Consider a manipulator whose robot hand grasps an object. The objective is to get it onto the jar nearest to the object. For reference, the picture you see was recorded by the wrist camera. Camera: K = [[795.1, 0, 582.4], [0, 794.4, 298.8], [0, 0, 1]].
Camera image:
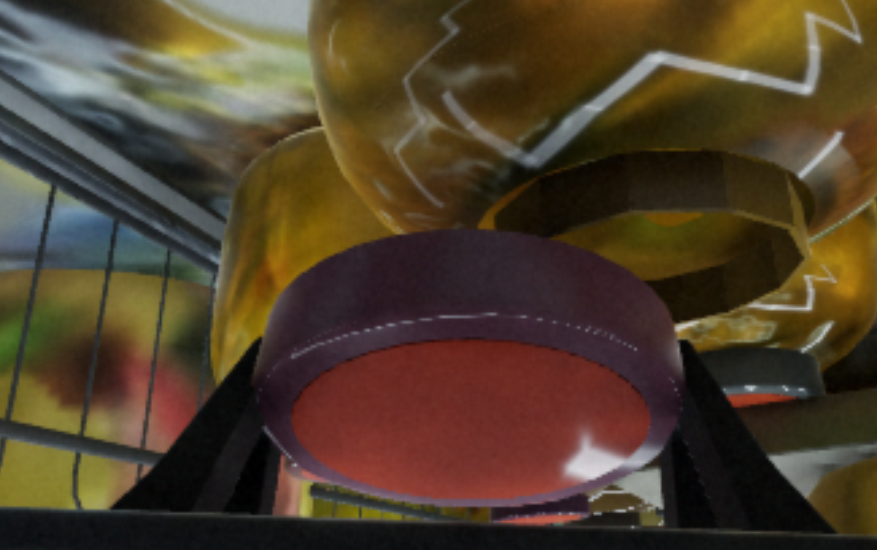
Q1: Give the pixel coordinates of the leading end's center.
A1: (477, 358)
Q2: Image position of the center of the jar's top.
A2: (652, 280)
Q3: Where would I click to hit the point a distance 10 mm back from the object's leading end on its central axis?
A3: (476, 407)
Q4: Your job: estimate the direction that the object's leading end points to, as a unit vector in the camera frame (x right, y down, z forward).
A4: [-0.05, -0.81, 0.58]
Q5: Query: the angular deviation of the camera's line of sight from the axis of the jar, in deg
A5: 68.2
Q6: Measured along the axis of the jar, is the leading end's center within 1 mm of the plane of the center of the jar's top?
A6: no
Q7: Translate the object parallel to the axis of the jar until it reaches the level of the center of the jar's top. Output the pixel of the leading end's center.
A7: (475, 278)
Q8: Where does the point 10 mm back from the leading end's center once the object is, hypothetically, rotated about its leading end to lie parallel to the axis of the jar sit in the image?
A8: (479, 412)
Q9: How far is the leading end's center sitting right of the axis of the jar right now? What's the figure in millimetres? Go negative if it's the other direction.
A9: -34.0
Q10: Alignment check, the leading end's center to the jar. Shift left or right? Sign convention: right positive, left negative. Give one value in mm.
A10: 34.0
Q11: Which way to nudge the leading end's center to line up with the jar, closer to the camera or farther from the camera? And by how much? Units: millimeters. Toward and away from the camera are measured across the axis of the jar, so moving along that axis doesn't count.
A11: 7.7 mm farther
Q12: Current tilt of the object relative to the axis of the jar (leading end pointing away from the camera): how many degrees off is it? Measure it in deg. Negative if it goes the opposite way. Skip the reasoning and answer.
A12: 14.4
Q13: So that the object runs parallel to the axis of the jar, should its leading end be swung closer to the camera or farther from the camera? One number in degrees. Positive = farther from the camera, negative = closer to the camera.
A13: -14.4
